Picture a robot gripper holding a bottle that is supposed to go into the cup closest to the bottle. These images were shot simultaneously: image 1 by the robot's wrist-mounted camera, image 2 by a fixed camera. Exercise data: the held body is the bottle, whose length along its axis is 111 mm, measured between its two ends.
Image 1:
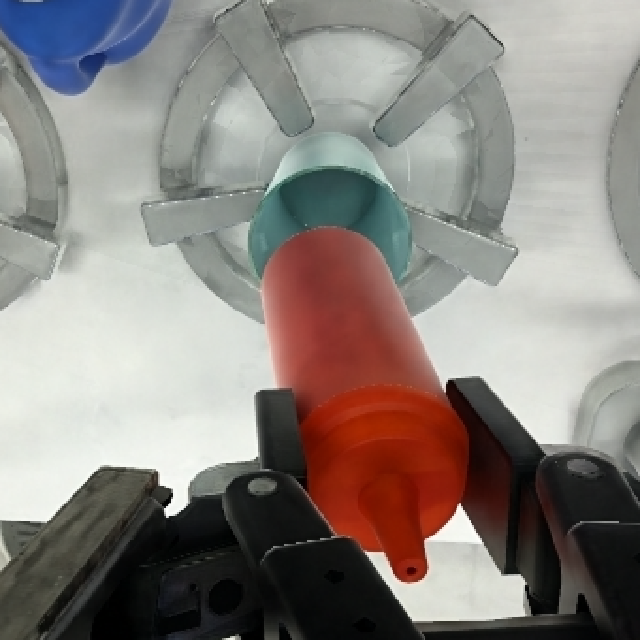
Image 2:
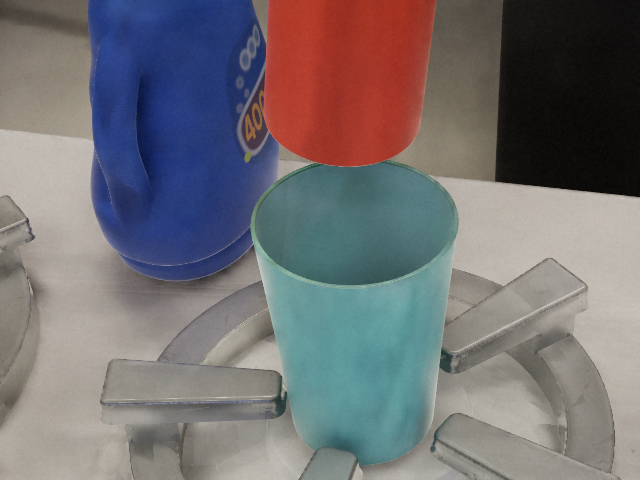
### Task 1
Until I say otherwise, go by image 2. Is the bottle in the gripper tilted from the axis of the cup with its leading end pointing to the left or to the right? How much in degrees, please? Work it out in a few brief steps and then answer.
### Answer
Leading end at [341, 119]
20 mm back along its center line: [348, 44]
If it were straight, that would be at [338, 41]
The difference has a component of 9.7 px to the right
At about 4.71 px/mm, that's 9.7 / 4.71 = 2.1 mm
Its back end leans asin(2.1 / 20) = 6° that way, so its leading end points to the left
Final answer: Left, 6°
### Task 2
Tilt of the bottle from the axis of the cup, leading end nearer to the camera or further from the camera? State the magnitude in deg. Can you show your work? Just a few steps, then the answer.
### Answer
If it were straight, the bottle would be seen about 55° from end-on
It's seen about 52° from end-on
Its back end leans 55 - 52 = 3° nearer to the camera, so its leading end points further from the camera
Final answer: Further, 3°
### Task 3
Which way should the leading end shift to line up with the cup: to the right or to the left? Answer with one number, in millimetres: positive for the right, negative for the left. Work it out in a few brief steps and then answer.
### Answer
Leading end at [341, 119], cup at [354, 218]
Gap along the axis ≈ 29.0 mm
Pushed straight in, it lands at [346, 220]
Its miss has a component of 8.1 px to the left
Scale that way ≈ 4.23 px/mm
Offset = 8.1 / 4.23 = 1.9 mm
Final answer: +1.9
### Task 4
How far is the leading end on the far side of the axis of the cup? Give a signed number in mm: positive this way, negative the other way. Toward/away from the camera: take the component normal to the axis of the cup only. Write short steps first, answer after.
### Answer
Image 2: leading end at [341, 119], cup at [354, 218]
Image 1: leading end at [324, 285], cup at [329, 246]
Let g be the gap along the axis, d the offset away from image 2's camera, and s the offset to the right in image 2
s ≈ -1.9 mm
In image 2 it looks 22.2 mm out along the axis: 0.78 g + 0.63 d = 22.2
In image 1 it looks 10.6 mm out along the axis: 0.34 g - 0.93 d - 0.15 s = 10.6
Solving: g = 28.9 mm, d = -0.5 mm
Final answer: -0.5
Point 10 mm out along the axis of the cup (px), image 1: [329, 257]
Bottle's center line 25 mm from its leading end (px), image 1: [336, 327]
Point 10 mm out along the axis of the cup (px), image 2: [352, 185]
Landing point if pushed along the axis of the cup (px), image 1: [323, 248]
